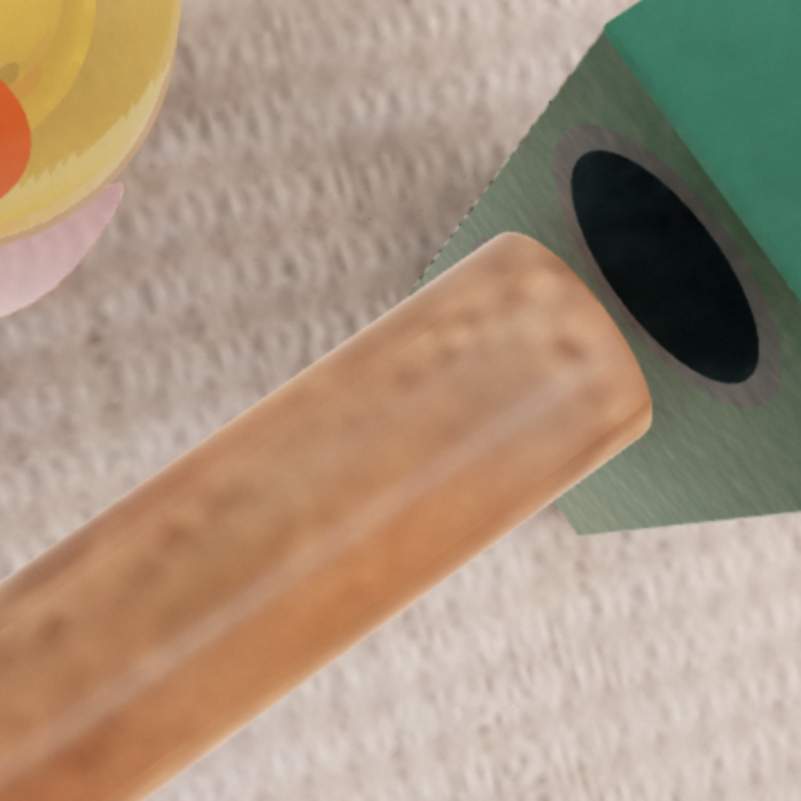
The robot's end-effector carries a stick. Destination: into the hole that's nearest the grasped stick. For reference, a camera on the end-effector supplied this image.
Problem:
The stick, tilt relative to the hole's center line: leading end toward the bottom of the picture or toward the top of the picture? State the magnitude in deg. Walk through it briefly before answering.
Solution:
Leading end at (574, 331)
50 mm back along its center line: (187, 607)
If it were straight, that would be at (185, 605)
The difference has a component of 2.9 px toward the bottom of the picture
At about 9.88 px/mm, that's 2.9 / 9.88 = 0.3 mm
Its tail end leans asin(0.3 / 50) = 0° that way
Final answer: 0°
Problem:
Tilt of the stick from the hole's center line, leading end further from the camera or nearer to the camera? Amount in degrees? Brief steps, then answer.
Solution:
If it were straight, the stick would be seen about 71° from end-on
It's seen about 73° from end-on
Its tail end leans 73 - 71 = 2° further from the camera, so its leading end points nearer to the camera
Final answer: nearer, 2°
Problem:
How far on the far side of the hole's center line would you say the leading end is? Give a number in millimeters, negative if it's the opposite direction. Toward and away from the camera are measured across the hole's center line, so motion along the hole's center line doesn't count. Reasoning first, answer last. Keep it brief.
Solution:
Leading end at (574, 331), hole at (660, 269)
Gap along the axis ≈ 7.3 mm
Pushed straight in, it lands at (627, 293)
Its miss has a component of 40.0 px further from the camera
Scale that way ≈ 3.71 px/mm
Offset = 40.0 / 3.71 = 10.8 mm
Final answer: 10.8
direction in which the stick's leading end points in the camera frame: [0.81, -0.57, 0.13]
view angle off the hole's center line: 67°
